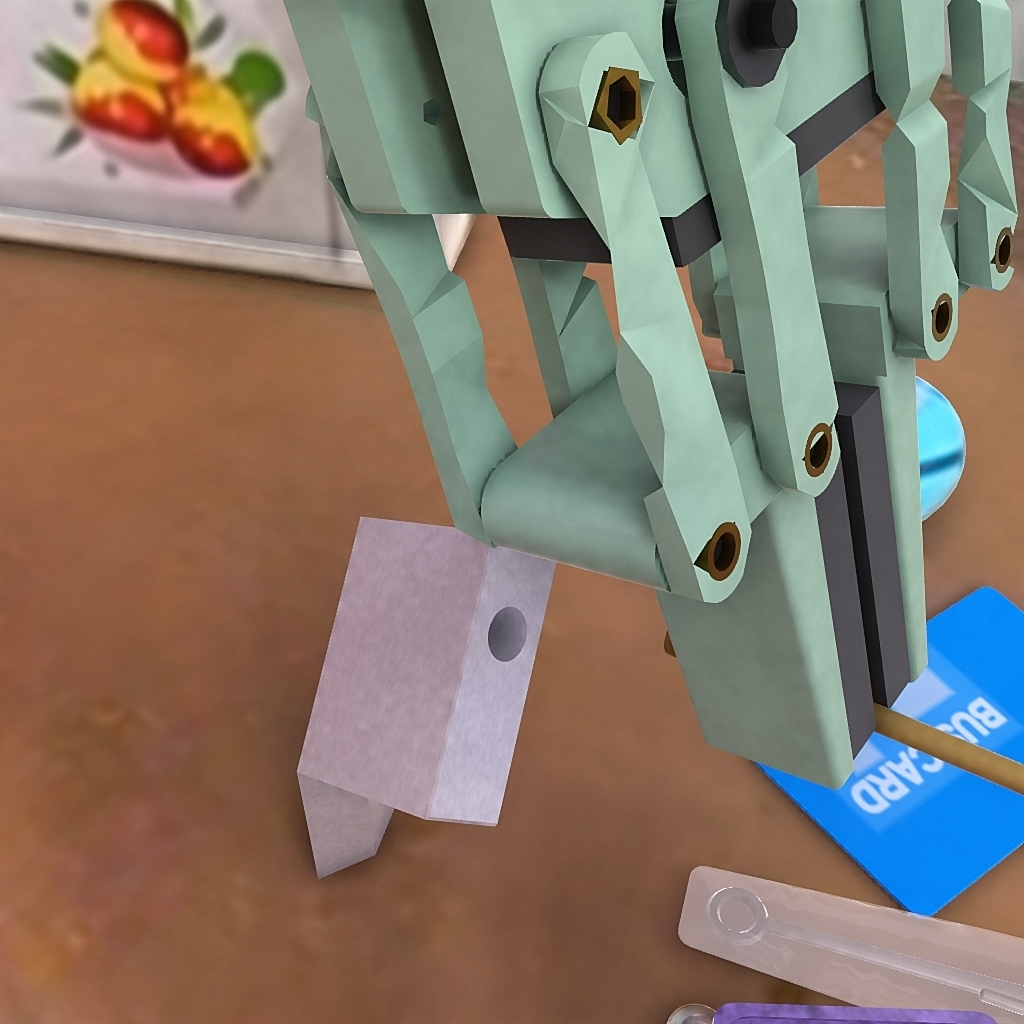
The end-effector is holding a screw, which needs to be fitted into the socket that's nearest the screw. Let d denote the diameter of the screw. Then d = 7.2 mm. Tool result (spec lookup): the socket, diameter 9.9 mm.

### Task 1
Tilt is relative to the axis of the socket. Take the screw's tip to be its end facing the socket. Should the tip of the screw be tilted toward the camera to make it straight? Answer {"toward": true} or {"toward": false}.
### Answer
{"toward": false}

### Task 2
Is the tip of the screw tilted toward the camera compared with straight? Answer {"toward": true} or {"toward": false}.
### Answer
{"toward": true}

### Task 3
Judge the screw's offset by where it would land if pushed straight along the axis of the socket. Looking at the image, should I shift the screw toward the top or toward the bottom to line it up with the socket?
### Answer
Shift it toward the bottom of the image.

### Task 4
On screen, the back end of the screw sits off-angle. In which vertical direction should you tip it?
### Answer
Up

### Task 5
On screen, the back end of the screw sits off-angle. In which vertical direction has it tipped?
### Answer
Down

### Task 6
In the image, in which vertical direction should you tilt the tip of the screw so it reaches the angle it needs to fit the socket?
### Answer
Down

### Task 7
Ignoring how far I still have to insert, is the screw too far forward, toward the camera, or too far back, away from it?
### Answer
It's too far back.

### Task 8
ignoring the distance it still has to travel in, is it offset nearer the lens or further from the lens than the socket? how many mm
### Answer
further from the lens, 1.1 mm
